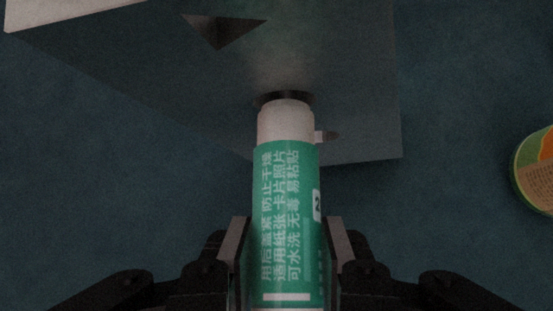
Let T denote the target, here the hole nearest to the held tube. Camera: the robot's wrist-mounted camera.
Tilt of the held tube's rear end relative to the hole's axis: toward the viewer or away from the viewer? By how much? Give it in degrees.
toward, 6°
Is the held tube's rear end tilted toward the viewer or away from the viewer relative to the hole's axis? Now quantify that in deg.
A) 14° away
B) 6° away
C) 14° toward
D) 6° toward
D
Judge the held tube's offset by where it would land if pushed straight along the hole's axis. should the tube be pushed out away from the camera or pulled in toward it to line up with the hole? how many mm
pushed out away from the camera, 2.4 mm
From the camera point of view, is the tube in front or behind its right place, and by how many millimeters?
In front, 2.4 mm
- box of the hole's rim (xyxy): [253, 89, 316, 111]
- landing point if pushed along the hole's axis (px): (284, 99)
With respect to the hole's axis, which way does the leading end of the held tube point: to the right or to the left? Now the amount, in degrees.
right, 3°
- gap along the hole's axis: 3.9 mm
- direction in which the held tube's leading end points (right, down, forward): [0.00, -0.95, 0.32]
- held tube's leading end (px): (285, 109)
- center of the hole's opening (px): (284, 101)
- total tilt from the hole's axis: 7°
